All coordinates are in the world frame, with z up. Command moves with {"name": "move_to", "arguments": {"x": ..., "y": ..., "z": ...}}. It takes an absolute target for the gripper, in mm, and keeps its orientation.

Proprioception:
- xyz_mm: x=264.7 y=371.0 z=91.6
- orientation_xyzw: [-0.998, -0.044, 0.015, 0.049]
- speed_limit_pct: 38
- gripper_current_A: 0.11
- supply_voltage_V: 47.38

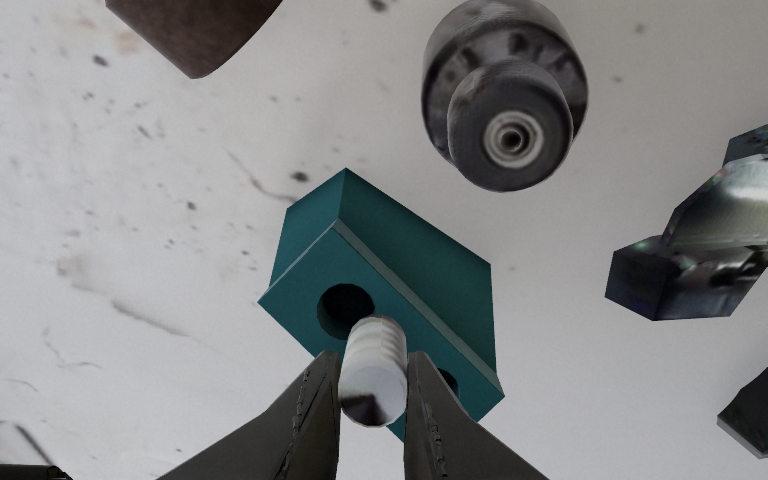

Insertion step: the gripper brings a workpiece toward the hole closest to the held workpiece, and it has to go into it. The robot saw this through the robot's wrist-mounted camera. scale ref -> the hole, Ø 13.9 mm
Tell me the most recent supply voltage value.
47.38 V

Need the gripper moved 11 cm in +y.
{"name": "move_to", "arguments": {"x": 264.7, "y": 481.0, "z": 91.6}}
